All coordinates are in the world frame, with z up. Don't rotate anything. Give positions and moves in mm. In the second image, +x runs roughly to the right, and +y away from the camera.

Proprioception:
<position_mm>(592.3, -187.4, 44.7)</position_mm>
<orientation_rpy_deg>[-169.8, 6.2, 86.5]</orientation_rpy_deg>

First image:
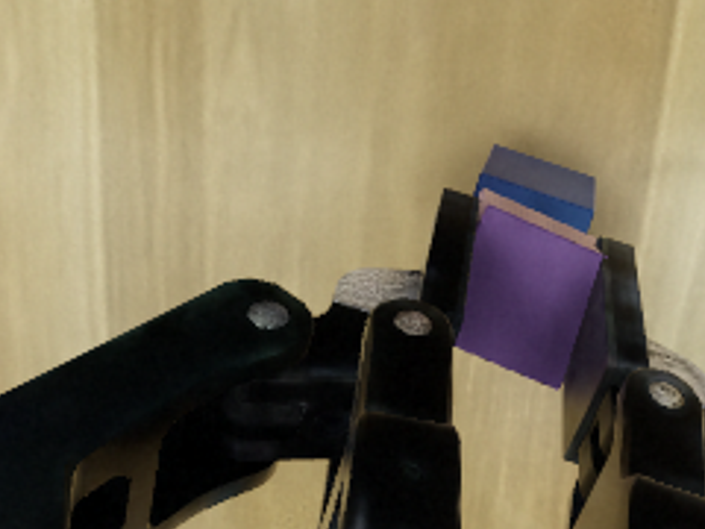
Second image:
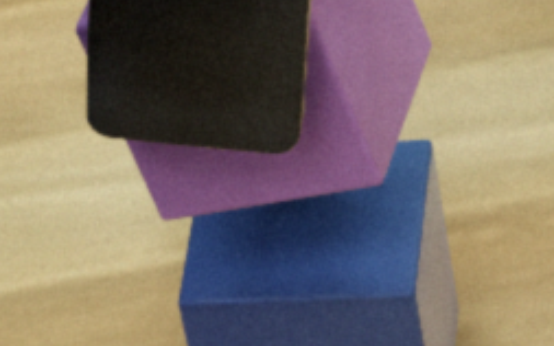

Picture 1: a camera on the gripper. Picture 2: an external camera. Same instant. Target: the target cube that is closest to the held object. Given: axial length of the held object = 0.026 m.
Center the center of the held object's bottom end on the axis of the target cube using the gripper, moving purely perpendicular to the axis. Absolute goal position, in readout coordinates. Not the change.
(591.4, -187.6, 44.7)
